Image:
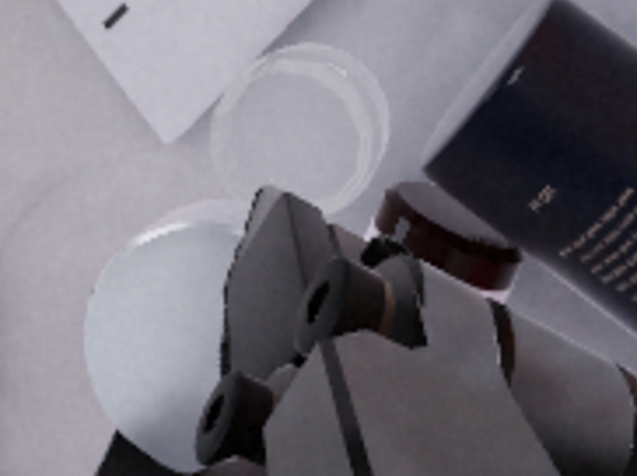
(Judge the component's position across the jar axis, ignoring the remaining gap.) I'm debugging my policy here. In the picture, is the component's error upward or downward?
Downward
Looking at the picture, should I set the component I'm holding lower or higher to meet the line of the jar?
higher
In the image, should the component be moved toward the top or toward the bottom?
Top
